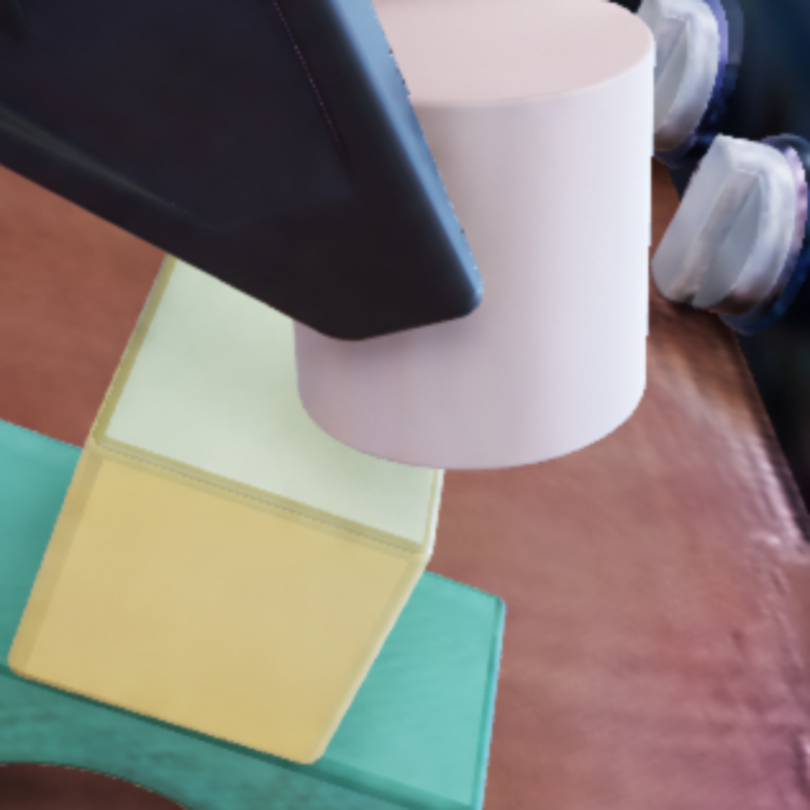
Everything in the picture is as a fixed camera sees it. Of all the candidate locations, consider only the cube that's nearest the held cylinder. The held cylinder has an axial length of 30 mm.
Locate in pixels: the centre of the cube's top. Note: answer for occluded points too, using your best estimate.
[294, 383]

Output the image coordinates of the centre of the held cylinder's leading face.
[471, 380]

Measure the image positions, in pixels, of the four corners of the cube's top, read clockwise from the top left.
[170, 229], [466, 337], [436, 559], [84, 440]

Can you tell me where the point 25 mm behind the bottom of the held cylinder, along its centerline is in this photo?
[466, 95]

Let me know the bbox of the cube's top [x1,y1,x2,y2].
[84, 229, 466, 559]

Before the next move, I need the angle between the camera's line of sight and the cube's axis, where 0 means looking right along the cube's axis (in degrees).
52.0°

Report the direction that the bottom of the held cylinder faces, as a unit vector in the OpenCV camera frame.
[-0.01, 0.90, 0.43]

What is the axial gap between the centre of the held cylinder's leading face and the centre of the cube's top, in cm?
1.06 cm

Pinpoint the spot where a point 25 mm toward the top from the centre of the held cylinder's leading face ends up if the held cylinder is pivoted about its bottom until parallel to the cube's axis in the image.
[593, 139]

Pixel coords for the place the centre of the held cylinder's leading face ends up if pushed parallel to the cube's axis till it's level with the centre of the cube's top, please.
[426, 470]

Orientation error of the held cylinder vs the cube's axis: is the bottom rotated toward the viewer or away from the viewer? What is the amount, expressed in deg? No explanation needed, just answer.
Toward, 4.6°

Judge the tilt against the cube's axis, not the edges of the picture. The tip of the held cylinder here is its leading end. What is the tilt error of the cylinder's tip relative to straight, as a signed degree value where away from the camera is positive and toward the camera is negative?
-4.6°

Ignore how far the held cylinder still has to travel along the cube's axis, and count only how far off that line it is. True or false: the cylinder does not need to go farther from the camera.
False

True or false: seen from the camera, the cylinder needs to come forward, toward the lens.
False

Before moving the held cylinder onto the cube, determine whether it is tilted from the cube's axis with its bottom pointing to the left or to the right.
Right

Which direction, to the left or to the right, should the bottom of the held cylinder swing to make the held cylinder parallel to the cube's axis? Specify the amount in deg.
Left, 23.8°
